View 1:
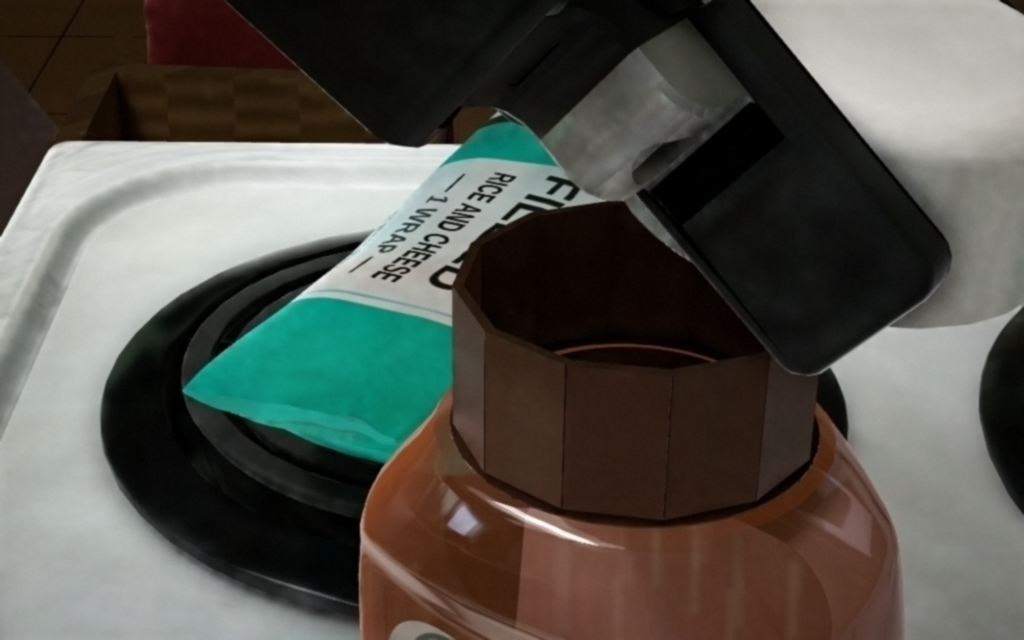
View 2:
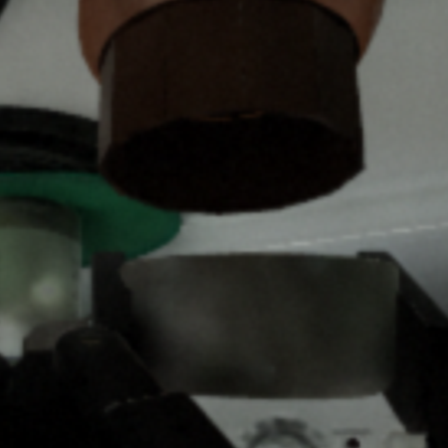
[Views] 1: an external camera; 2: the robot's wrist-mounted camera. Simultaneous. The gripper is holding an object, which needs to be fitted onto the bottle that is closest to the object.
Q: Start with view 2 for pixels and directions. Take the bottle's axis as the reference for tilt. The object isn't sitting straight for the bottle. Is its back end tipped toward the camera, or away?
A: Away
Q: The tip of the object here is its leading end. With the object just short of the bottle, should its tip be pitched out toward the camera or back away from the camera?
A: Back away from the camera
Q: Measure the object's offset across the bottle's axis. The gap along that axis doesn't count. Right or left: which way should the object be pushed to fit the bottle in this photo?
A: It should be pushed to the left.
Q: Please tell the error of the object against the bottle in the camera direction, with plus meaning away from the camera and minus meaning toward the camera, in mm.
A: +21.7 mm
